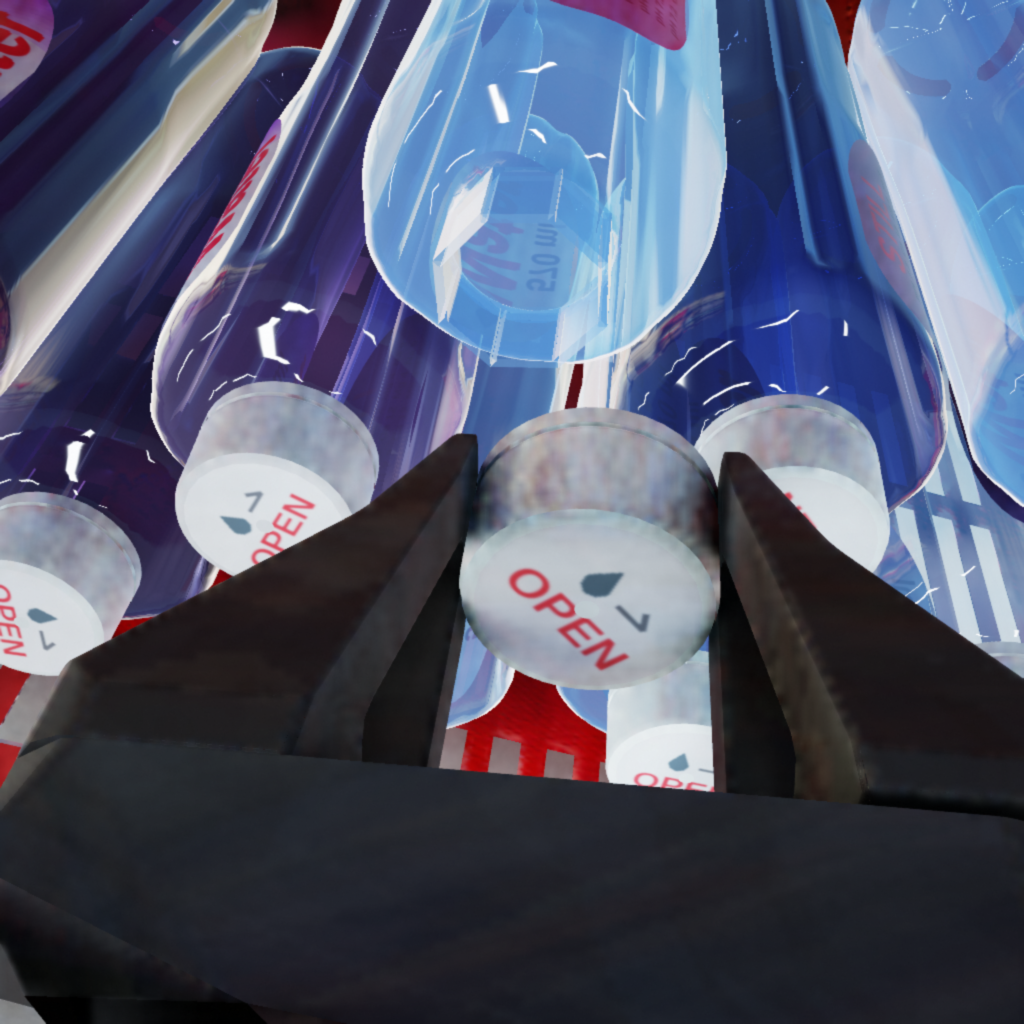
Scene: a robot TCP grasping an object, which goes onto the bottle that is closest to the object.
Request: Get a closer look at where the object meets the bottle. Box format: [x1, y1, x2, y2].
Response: [300, 110, 930, 740]
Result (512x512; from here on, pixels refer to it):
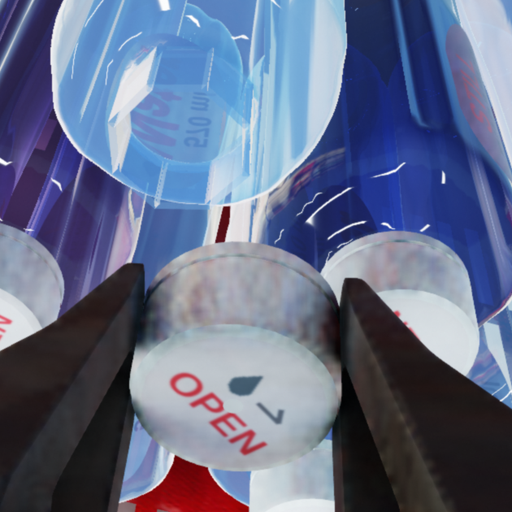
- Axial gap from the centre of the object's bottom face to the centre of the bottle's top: 29 mm
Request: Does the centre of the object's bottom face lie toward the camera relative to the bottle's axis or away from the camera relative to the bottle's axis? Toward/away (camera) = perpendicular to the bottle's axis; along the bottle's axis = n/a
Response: Away
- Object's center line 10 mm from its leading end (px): (236, 362)
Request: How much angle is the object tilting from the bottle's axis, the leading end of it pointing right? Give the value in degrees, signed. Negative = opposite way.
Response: 0
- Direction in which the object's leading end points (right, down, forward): [0.11, -0.65, 0.75]
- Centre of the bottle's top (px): (179, 150)
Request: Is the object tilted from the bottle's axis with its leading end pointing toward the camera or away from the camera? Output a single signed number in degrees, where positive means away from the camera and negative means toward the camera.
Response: -1
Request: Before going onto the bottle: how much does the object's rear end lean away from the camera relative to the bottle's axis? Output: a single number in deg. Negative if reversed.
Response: 1
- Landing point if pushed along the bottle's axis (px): (248, 220)
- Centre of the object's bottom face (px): (240, 320)
